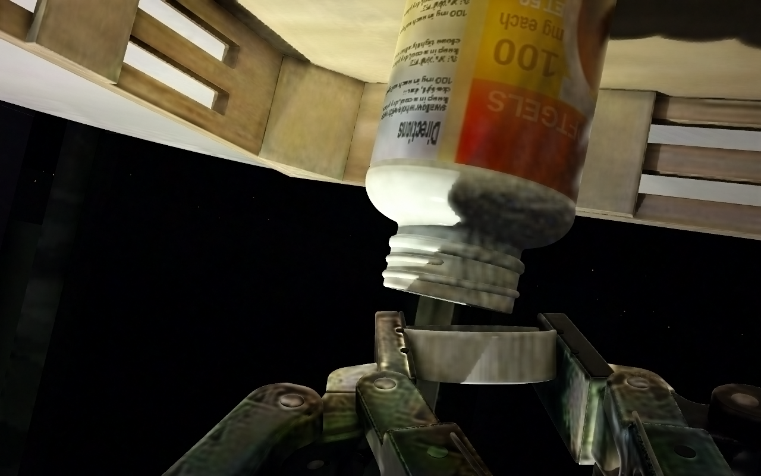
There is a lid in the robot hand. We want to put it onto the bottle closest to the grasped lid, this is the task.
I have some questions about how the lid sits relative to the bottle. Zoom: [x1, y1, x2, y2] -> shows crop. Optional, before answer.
[310, 156, 630, 476]
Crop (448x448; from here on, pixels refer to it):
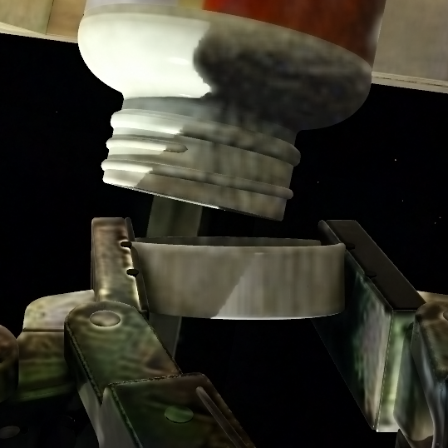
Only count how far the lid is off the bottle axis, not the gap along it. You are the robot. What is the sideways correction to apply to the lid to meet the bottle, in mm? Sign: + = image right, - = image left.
-8.7 mm
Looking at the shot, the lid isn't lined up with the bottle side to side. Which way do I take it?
Left
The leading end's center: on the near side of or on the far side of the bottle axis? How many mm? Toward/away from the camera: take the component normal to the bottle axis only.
Can't tell exactly from this view: somewhere between 25.0 mm to the near side and 1.0 mm to the near side. A closer look or another angle would help.
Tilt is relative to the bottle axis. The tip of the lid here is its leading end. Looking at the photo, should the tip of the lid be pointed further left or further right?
It should be pointed further right.
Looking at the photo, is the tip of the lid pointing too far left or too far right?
It's pointing too far left.
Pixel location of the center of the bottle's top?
(191, 201)
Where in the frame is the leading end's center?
(231, 241)
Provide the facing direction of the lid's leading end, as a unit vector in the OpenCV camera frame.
[0.01, -1.00, 0.10]
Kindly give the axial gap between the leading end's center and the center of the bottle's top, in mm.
5.6
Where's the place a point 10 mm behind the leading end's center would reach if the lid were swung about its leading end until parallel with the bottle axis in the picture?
(220, 295)
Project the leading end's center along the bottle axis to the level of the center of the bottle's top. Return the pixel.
(237, 211)
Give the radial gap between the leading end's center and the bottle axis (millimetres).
10.4
